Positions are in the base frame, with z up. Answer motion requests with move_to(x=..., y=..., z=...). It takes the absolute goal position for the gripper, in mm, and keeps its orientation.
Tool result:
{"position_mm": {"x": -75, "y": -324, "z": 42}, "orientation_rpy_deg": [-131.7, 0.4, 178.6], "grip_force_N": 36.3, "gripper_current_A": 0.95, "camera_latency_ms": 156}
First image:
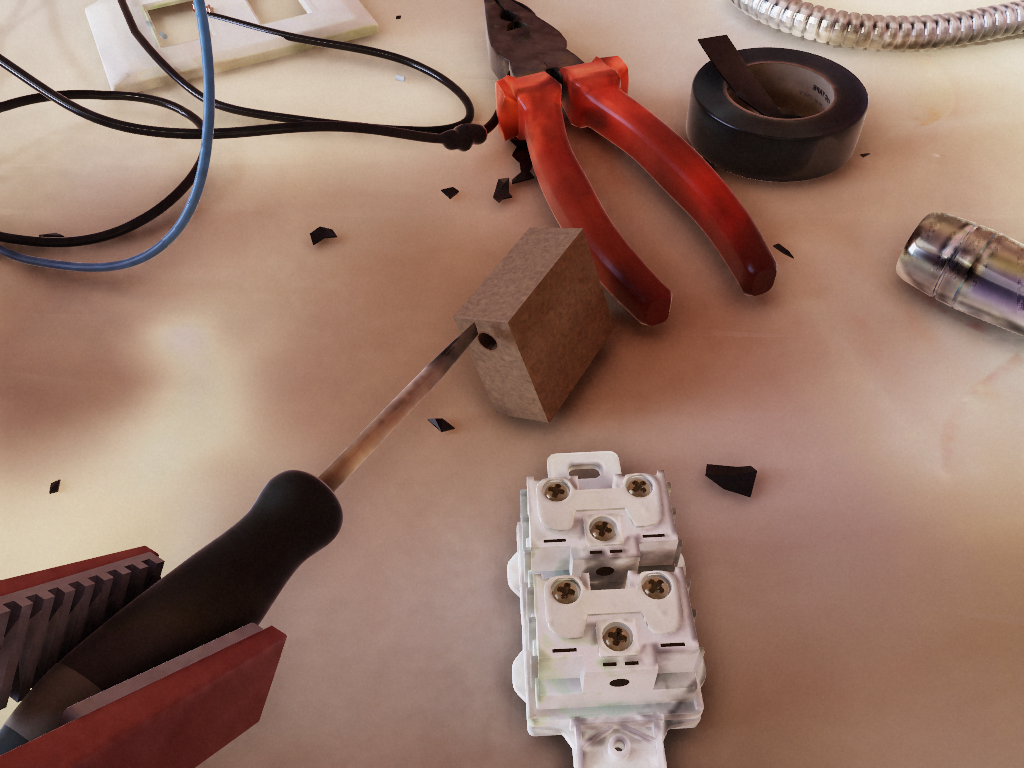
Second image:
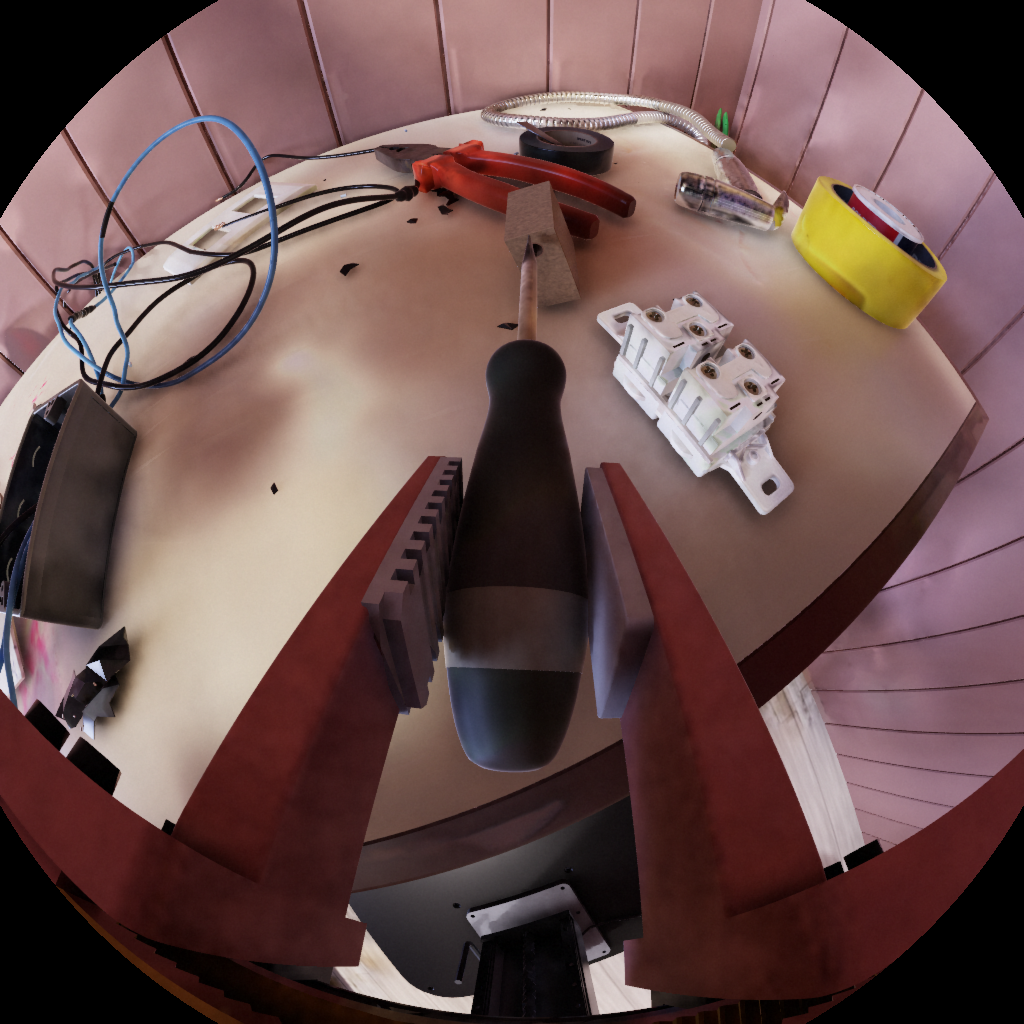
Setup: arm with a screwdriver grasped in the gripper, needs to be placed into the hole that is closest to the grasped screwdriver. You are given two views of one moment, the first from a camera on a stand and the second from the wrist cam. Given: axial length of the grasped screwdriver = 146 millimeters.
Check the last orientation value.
[-131.7, 0.4, 178.6]

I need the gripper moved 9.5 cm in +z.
move_to(x=-75, y=-324, z=137)
